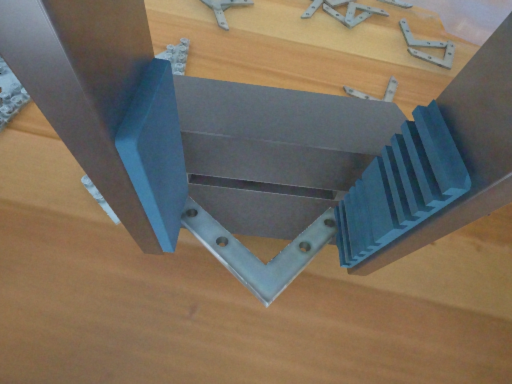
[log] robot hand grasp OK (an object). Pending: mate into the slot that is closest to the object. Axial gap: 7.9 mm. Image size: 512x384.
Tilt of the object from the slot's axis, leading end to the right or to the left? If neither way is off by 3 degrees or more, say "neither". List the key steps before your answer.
Leading end at [261, 202]
30 mm back along its center line: [266, 286]
If it were straight, that would be at [256, 285]
The difference has a component of 9.6 px to the right
At about 3.92 px/mm, that's 9.6 / 3.92 = 2.4 mm
Its back end leans asin(2.4 / 30) = 5° that way, so its leading end points to the left
Answer: Left
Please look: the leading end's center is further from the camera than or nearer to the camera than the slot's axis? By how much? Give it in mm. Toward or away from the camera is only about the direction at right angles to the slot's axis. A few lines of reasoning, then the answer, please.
Leading end at [261, 202], slot at [262, 187]
Gap along the axis ≈ 7.9 mm
Pushed straight in, it lands at [262, 187]
Its miss has a component of 0.4 px further from the camera
Scale that way ≈ 2.09 px/mm
Offset = 0.4 / 2.09 = 0.2 mm
Answer: 0.2 mm further
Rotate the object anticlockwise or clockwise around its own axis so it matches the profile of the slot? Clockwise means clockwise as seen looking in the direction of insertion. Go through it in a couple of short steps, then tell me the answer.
Across its leading end, its midline runs from [184, 196] to [332, 208]
Matched to the slot, that would run from [184, 198] to [333, 206]
So it's rolled about 2° clockwise
Answer: Anticlockwise
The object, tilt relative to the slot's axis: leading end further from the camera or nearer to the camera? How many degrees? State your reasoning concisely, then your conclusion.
If it were straight, the object would be seen about 45° from end-on
It's seen about 45° from end-on
Its back end leans 45 - 45 = 0°
Answer: 0 degrees
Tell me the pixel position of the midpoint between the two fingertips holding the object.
[260, 229]
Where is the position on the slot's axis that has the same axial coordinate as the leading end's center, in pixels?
[261, 202]
